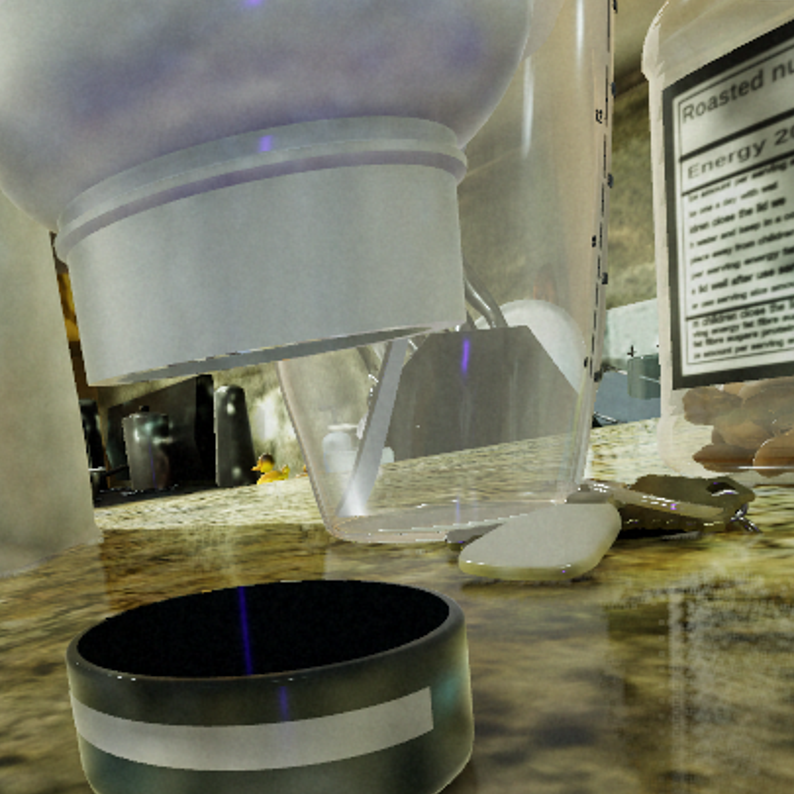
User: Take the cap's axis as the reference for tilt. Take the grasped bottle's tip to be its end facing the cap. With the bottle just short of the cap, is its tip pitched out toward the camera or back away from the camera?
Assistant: Back away from the camera
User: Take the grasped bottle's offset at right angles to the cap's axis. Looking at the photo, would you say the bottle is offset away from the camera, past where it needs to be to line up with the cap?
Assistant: Yes
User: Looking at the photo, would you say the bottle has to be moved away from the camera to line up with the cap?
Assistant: No
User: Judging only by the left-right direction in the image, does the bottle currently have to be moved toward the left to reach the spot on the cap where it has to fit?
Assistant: Yes
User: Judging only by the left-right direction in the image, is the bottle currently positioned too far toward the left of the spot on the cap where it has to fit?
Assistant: No
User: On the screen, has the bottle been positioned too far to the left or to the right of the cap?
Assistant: It has been positioned too far to the right.
